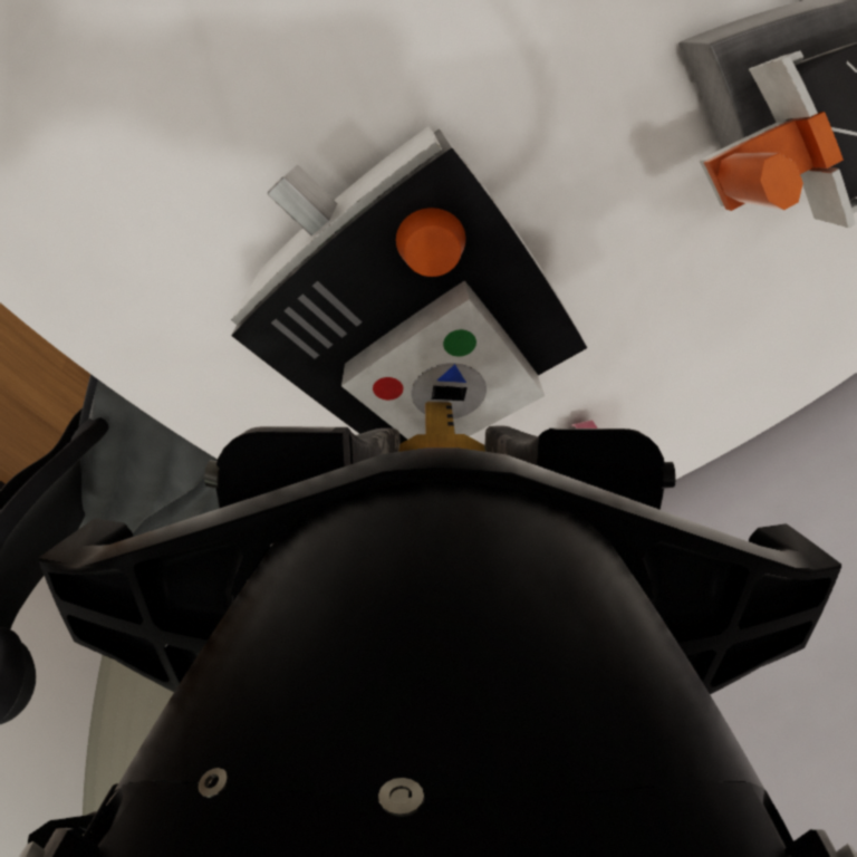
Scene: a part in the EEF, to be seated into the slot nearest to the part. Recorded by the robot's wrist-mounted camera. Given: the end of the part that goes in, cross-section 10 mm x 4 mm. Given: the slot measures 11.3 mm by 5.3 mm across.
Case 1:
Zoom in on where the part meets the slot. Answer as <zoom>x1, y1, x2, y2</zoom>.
<zoom>360, 340, 510, 490</zoom>
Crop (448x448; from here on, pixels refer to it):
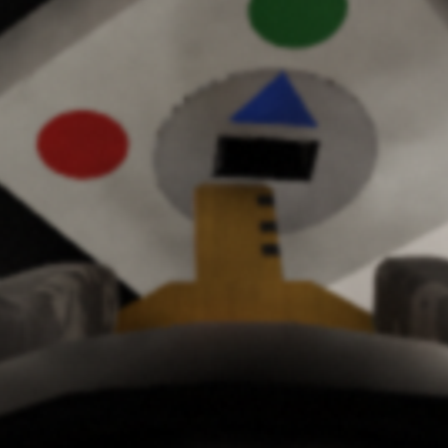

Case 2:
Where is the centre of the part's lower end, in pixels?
[232, 188]

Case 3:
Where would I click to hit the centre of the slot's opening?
[265, 158]

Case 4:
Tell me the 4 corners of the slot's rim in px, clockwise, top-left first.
[223, 139], [314, 144], [306, 178], [217, 173]

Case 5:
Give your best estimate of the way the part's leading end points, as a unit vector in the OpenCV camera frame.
[-0.02, -0.56, 0.83]

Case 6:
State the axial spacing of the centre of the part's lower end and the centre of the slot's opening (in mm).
5.7

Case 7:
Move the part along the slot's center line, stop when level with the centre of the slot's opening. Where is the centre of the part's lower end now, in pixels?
[229, 159]

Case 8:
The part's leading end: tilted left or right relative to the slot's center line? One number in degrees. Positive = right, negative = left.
1

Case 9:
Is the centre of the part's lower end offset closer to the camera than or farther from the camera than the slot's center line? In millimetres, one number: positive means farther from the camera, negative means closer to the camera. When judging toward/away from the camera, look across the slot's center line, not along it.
-0.7

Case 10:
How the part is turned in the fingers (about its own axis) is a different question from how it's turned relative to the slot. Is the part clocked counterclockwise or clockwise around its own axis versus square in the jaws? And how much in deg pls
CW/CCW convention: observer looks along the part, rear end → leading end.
1° clockwise

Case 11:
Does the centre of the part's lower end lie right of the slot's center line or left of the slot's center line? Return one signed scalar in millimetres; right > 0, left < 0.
-4.7

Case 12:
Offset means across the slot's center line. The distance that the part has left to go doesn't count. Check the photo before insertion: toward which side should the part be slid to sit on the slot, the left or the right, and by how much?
The right, 4.7 mm

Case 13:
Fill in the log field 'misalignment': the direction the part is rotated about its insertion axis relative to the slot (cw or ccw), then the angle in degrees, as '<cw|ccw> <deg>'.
ccw 6

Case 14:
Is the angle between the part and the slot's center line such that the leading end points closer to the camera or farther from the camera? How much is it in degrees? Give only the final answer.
13° farther
